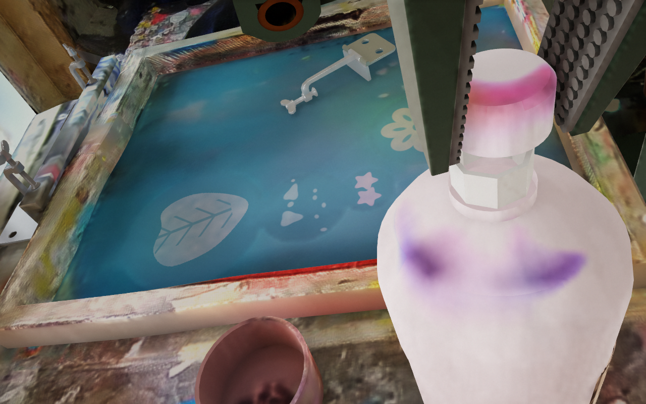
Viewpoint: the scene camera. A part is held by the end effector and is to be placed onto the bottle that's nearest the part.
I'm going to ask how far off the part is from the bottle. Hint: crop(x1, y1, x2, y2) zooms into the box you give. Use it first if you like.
crop(420, 30, 590, 200)
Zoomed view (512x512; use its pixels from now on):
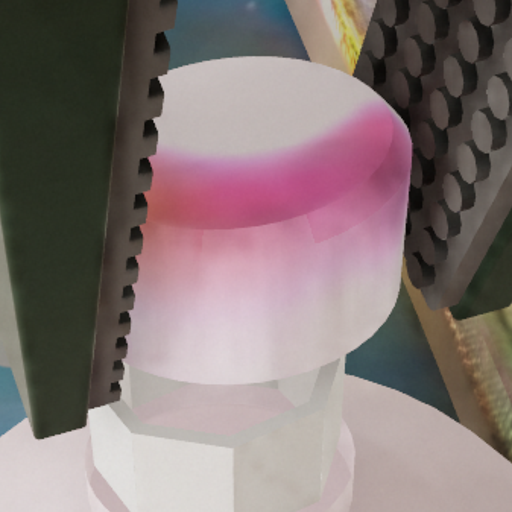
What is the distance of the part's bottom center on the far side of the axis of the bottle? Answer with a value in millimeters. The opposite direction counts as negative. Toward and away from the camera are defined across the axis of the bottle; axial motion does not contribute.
6
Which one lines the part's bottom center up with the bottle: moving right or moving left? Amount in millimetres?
Left, 2 mm
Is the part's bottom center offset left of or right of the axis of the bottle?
Right
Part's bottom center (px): (231,282)
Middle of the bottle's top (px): (213,358)
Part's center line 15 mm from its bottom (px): (230,145)
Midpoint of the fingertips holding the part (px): (228,246)
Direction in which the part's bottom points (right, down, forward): [0.26, 0.65, 0.72]
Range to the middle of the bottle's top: 14.3 cm
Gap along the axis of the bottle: 4 mm
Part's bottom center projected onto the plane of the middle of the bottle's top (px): (232,313)
